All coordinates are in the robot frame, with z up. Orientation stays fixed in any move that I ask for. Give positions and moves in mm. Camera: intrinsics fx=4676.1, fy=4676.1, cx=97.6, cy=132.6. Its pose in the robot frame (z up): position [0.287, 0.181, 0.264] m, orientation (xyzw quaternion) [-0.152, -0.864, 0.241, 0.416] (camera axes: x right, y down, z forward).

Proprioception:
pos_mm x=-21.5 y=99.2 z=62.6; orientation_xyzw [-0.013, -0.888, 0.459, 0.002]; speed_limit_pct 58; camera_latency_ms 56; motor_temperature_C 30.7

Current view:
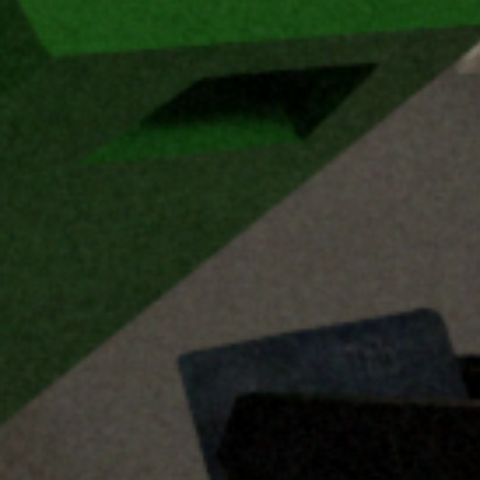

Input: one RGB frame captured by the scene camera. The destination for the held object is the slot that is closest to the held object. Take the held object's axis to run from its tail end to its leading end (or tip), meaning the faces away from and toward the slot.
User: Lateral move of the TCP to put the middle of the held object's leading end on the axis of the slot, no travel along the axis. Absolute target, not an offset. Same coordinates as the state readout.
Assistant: x=-12.6 y=99.2 z=71.8
